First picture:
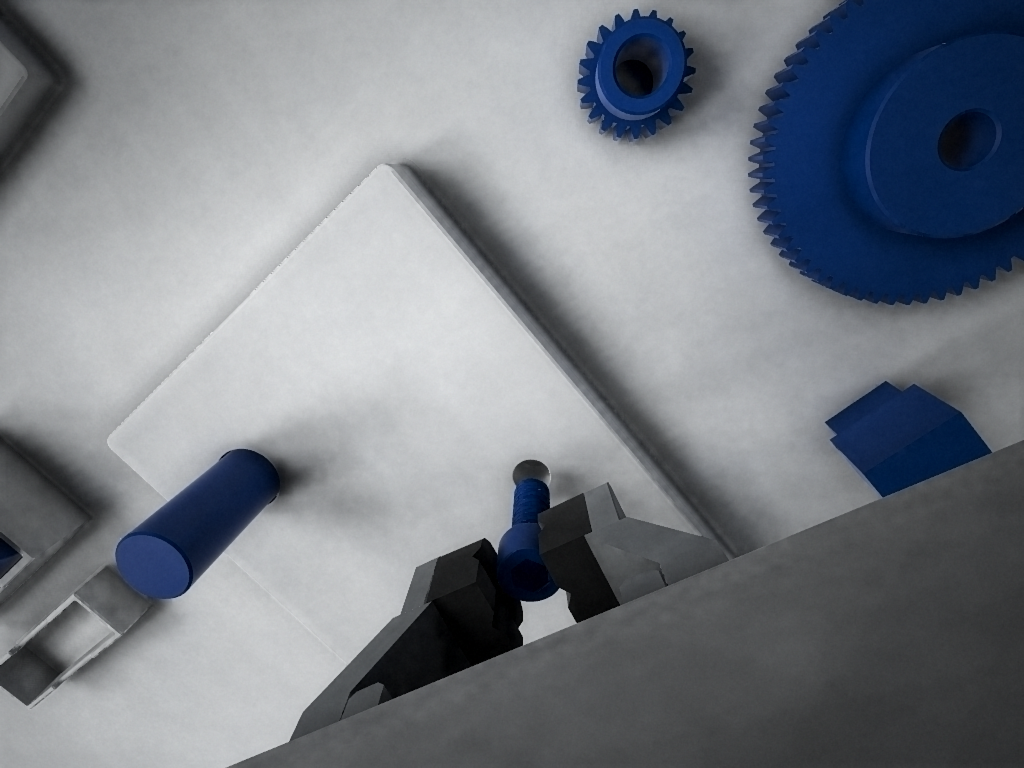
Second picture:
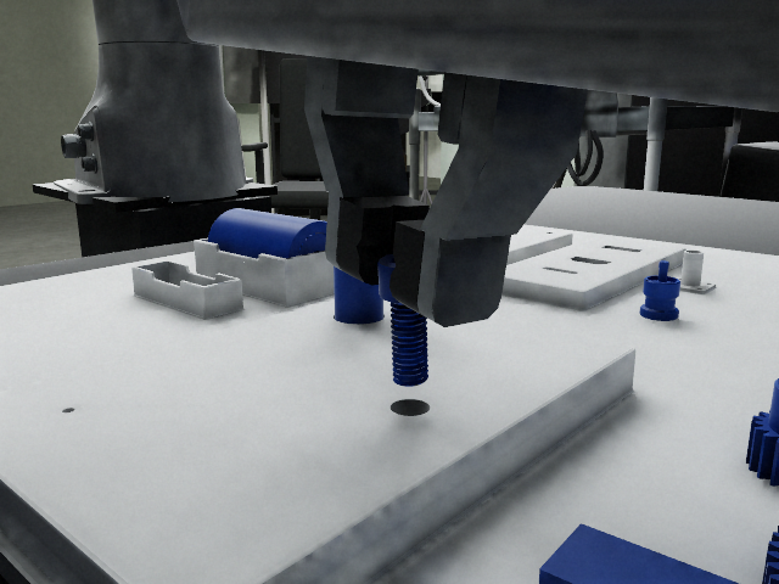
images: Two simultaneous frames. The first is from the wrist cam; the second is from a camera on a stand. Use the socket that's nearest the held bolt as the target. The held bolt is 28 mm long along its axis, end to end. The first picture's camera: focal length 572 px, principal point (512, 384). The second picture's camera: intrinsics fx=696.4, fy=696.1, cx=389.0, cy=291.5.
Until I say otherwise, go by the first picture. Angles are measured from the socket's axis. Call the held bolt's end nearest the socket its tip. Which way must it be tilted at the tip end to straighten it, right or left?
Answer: right
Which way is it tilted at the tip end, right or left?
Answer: left
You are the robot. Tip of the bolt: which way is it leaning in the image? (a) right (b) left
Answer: b
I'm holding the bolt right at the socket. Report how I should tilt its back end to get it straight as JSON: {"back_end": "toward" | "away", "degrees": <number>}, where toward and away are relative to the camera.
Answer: {"back_end": "toward", "degrees": 2}
